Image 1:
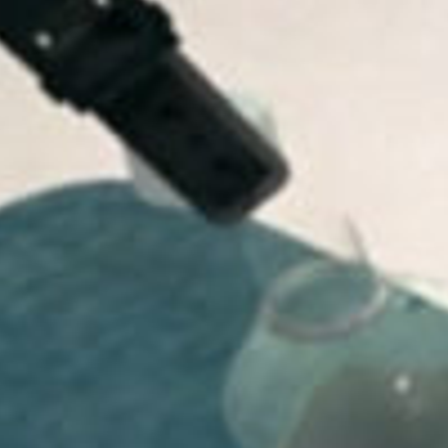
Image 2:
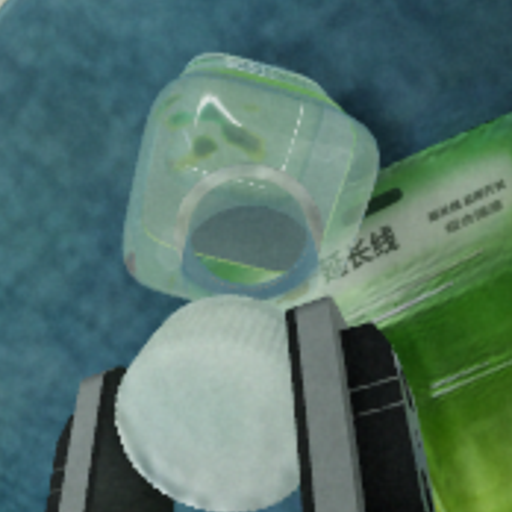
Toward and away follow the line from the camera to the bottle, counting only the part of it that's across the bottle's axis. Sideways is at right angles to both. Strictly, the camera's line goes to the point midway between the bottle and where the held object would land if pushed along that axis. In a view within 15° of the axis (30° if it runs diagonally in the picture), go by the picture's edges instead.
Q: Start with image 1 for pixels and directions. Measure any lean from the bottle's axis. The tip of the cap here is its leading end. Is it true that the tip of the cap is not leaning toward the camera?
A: No

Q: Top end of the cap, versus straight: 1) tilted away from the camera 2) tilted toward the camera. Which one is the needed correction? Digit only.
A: 2

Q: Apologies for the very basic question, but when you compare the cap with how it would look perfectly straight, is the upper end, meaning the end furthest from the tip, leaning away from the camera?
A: Yes

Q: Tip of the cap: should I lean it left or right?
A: Right.

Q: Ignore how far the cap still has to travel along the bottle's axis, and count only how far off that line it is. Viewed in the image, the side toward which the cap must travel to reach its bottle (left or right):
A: Right
